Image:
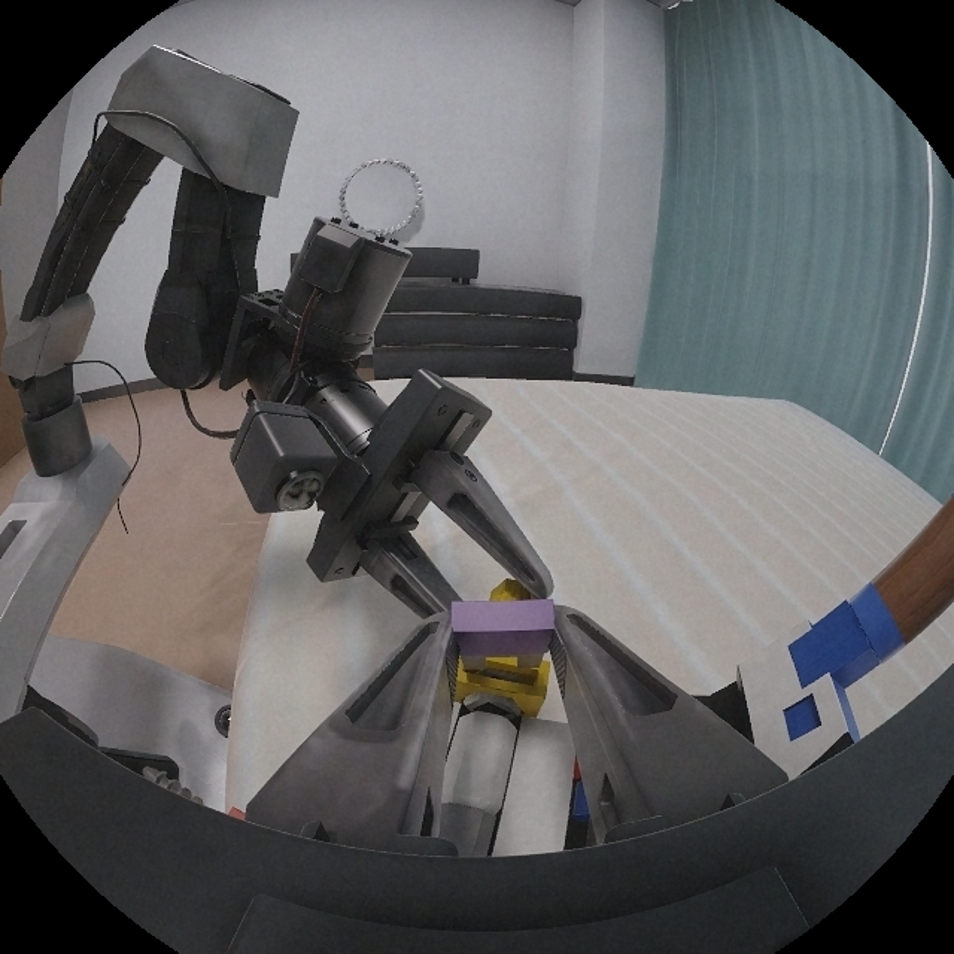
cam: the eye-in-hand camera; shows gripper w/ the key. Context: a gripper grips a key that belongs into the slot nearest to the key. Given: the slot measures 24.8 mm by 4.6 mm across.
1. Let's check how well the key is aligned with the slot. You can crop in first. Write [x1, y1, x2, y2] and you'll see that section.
[360, 510, 570, 720]
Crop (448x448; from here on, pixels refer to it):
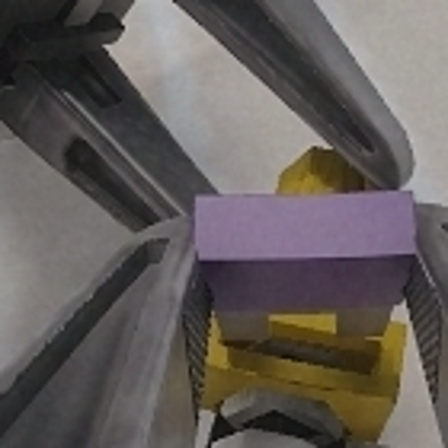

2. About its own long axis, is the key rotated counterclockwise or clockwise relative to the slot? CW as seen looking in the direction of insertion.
Counterclockwise

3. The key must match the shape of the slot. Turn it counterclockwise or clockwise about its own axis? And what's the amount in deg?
Clockwise, 12.3°

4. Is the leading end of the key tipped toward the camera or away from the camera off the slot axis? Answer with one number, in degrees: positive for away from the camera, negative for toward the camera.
+16.4

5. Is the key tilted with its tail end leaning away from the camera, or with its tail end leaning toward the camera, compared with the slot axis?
Toward

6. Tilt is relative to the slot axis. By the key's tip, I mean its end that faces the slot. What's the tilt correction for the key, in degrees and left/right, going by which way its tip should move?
3.2° left

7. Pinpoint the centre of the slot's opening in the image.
(301, 344)

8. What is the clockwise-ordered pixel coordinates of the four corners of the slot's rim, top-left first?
(228, 311), (382, 342), (377, 375), (218, 343)

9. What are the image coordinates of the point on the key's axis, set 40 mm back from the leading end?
(304, 234)

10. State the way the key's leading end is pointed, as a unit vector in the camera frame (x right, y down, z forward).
[0.05, 0.69, 0.72]

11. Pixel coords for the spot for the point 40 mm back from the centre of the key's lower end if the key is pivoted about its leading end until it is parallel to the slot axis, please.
(342, 157)

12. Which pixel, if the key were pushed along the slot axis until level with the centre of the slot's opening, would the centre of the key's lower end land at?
(300, 343)

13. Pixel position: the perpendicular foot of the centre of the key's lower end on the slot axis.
(303, 334)
